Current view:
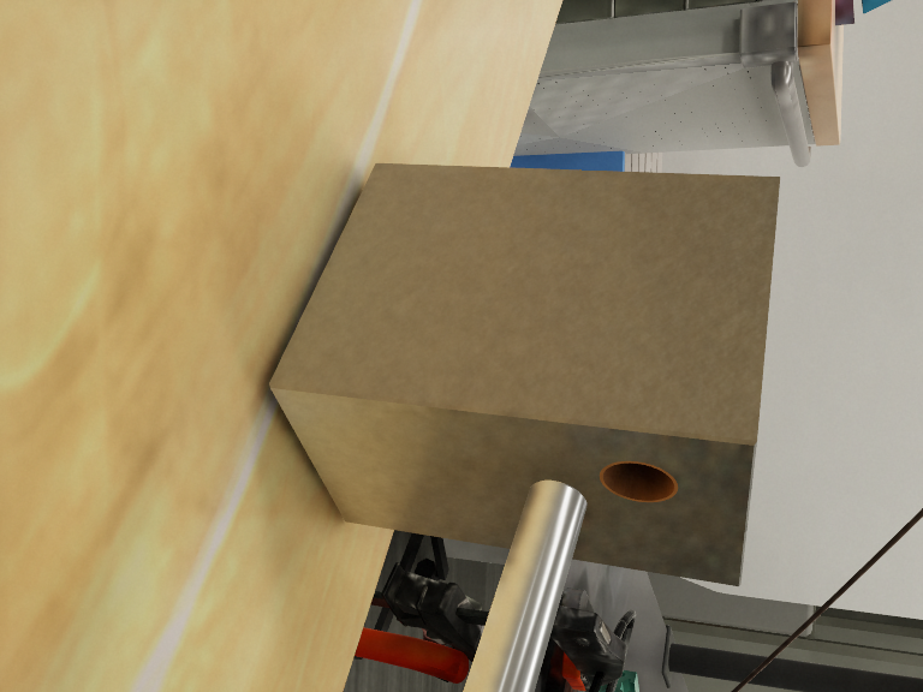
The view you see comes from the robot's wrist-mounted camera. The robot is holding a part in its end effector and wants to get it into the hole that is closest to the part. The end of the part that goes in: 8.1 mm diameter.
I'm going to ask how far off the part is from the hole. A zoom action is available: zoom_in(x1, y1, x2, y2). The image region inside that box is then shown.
zoom_in(340, 290, 720, 670)
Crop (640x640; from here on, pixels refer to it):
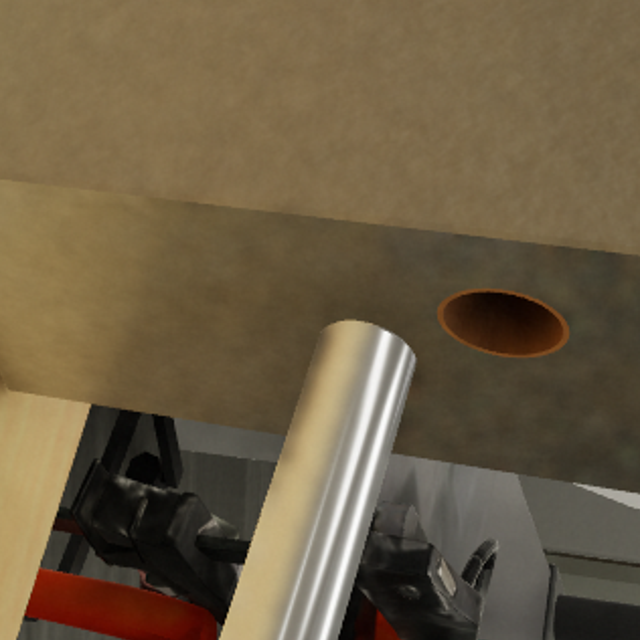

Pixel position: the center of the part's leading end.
[369, 344]

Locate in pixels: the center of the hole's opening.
[502, 324]

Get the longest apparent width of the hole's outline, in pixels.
122 px

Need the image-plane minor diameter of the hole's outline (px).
60 px

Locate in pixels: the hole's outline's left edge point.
[443, 311]

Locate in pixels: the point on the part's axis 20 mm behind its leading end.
[298, 577]

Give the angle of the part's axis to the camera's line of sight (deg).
62°

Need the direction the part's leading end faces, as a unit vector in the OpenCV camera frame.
[0.32, -0.76, 0.56]

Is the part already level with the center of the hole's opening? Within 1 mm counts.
No

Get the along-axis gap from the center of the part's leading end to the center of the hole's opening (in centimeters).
0.78 cm

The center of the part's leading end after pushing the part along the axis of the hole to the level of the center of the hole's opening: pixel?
[388, 263]

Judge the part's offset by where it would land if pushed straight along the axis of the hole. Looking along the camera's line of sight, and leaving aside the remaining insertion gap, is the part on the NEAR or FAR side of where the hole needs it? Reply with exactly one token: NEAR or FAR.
NEAR

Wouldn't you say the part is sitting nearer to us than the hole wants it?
Yes

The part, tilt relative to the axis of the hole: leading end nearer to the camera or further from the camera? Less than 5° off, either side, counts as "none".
none

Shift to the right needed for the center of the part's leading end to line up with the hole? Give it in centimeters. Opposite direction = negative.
+1.03

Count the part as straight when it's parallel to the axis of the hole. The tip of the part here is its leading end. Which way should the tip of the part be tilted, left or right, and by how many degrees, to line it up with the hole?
Left, 4 degrees

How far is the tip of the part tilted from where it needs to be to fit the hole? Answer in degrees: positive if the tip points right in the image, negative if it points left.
+4°
